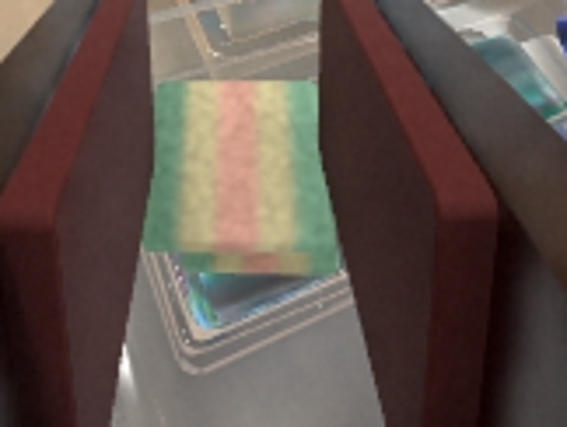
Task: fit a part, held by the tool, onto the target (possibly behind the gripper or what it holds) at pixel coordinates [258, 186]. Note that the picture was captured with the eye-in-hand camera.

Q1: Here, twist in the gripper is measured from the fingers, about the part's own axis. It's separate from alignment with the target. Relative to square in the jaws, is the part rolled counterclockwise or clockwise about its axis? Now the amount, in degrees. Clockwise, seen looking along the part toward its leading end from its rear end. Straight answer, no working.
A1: 1° clockwise

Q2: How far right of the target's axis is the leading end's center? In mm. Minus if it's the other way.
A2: -3.5

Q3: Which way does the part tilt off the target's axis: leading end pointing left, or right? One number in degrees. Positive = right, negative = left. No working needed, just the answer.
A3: 9

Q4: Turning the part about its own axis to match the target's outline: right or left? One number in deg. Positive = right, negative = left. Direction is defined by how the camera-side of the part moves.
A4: 1

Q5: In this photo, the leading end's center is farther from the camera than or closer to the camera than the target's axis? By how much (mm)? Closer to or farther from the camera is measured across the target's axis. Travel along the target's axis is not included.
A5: 4.4 mm closer

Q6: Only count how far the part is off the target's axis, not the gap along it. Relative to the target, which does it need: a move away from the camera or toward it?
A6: away

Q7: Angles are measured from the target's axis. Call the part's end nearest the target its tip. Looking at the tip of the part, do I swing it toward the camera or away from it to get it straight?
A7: Away

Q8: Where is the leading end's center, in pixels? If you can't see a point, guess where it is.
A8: [236, 165]

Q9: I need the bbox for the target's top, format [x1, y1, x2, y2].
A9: [180, 111, 342, 271]

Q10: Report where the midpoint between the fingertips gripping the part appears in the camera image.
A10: [235, 62]

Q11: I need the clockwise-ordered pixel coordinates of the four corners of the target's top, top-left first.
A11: [185, 111], [325, 116], [342, 271], [180, 268]

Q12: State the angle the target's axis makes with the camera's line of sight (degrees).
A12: 22

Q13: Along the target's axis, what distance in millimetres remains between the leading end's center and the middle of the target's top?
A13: 14.1 mm

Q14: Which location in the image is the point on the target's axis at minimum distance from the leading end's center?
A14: [275, 143]

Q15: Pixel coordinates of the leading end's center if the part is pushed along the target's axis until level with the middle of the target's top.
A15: [224, 206]

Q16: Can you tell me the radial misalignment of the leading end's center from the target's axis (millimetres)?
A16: 5.6
